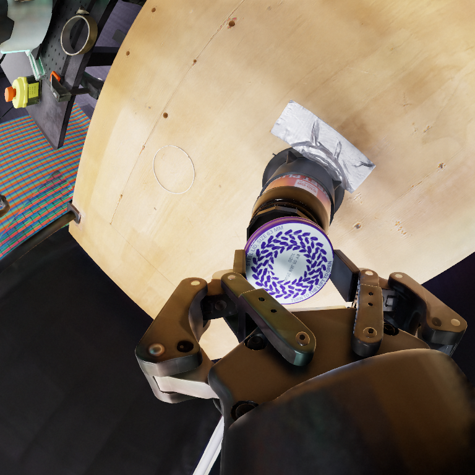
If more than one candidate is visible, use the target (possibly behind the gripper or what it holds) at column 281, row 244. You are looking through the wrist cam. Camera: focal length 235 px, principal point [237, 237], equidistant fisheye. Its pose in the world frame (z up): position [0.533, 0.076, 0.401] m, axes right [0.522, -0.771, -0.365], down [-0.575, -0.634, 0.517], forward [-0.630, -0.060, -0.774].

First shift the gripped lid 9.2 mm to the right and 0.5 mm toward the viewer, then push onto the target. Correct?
Not yet. That move goes the wrong way. Swing the gripped lid's tail end 17° to the left and 17° away from the viewer, pivoting on its leading end. Move the gripped lid 9.2 mm to the left and 0.5 mm toward the viewer. Then guide it straight on.
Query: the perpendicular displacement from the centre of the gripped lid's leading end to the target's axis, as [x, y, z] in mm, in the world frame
[-3.4, 8.6, 0.0]
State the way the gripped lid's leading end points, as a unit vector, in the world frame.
[-0.38, 0.15, -0.91]
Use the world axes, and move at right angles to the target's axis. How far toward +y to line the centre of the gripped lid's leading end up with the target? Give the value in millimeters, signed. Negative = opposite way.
8.6
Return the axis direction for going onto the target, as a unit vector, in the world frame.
[0.00, 0.00, -1.00]
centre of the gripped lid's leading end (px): [288, 261]
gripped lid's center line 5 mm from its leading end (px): [289, 264]
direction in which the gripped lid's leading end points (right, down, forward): [0.02, -0.35, 0.94]
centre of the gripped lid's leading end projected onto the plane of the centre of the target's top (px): [292, 248]
